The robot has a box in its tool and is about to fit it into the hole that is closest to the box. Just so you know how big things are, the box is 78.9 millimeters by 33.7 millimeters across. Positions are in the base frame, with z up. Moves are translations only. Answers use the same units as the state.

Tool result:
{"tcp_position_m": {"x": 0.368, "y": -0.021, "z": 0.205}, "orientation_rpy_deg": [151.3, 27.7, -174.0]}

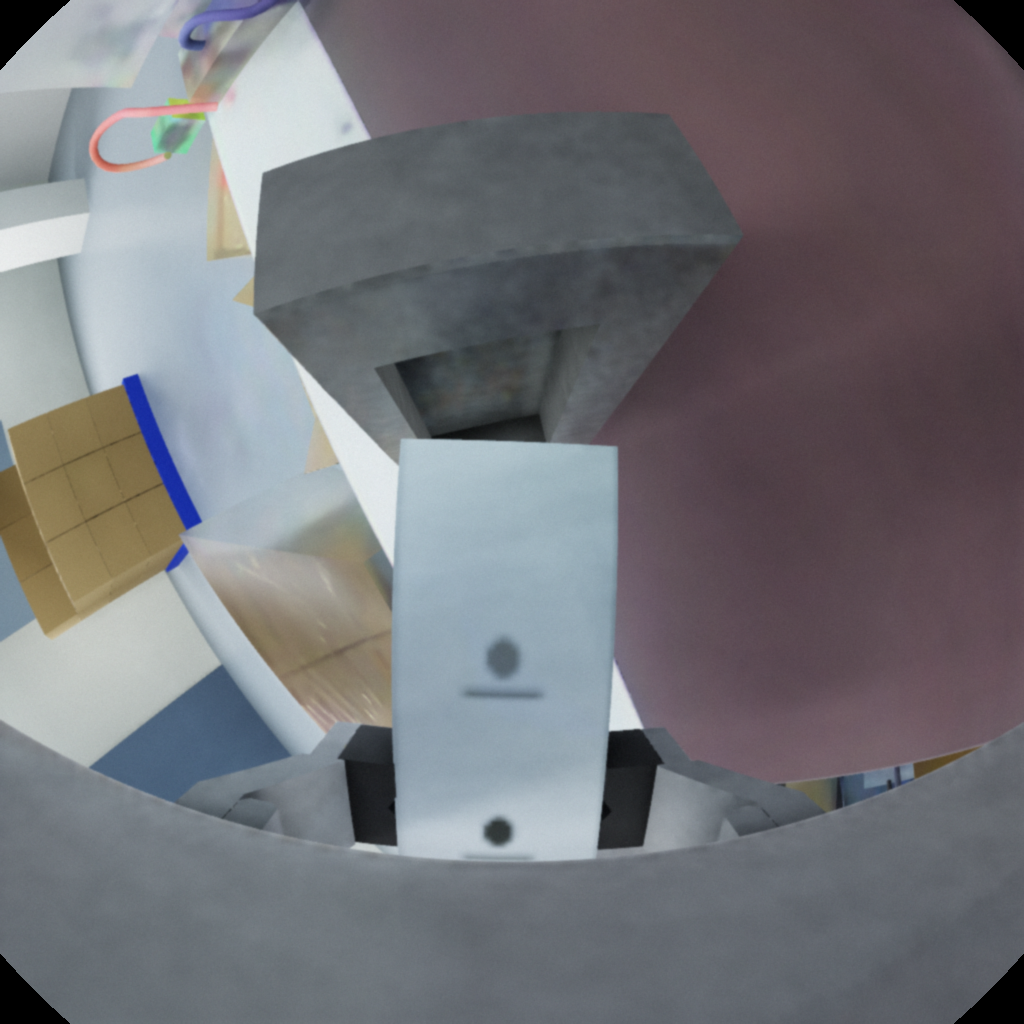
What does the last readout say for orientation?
[151.3, 27.7, -174.0]
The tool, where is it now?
{"x": 0.368, "y": -0.021, "z": 0.205}
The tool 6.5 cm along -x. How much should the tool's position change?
{"x": -0.065, "y": 0.000, "z": 0.000}
